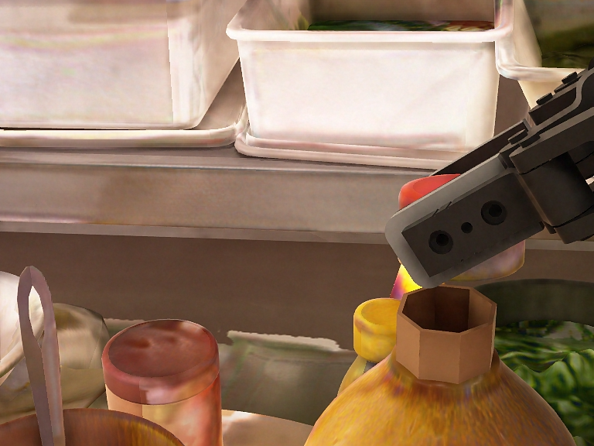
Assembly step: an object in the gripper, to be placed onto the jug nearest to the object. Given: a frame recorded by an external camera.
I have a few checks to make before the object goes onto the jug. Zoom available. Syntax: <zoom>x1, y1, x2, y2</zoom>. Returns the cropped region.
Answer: <zoom>360, 170, 570, 380</zoom>
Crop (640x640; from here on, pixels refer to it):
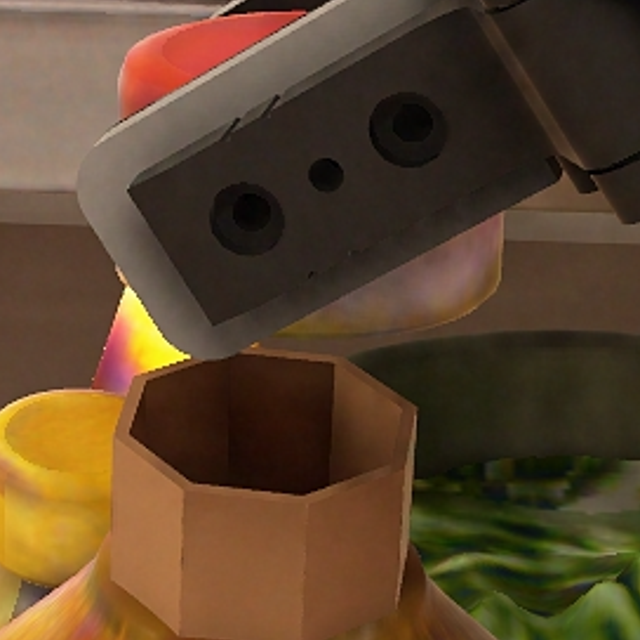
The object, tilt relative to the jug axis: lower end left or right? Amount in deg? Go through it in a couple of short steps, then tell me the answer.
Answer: Lower end at [306, 278]
10 mm back along its center line: [309, 176]
If it were straight, that would be at [310, 183]
The difference has a component of 1.3 px left
At about 10.89 px/mm, that's 1.3 / 10.89 = 0.1 mm
Its back end leans asin(0.1 / 10) = 1° that way, so its lower end points right
Answer: 1° right
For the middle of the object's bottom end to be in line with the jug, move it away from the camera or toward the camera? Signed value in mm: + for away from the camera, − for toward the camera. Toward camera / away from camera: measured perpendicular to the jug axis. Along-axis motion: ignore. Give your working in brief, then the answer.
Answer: Lower end at [306, 278], jug at [266, 420]
Gap along the axis ≈ 18.3 mm
Pushed straight on, it lands at [299, 444]
Its miss has a component of 23.1 px toward the camera
Scale that way ≈ 5.44 px/mm
Offset = 23.1 / 5.44 = 4.2 mm
Answer: 4.2
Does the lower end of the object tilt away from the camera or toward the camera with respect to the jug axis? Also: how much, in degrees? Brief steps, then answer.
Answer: Lower end at [306, 278]
10 mm back along its center line: [309, 176]
If it were straight, that would be at [310, 183]
The difference has a component of 8.8 px away from the camera
At about 4.97 px/mm, that's 8.8 / 4.97 = 1.8 mm
Its back end leans asin(1.8 / 10) = 10° that way, so its lower end points toward the camera
Answer: 10° toward
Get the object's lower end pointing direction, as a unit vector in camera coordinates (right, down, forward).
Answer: [0.02, 0.96, 0.29]
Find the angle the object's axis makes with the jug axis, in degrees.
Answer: 10
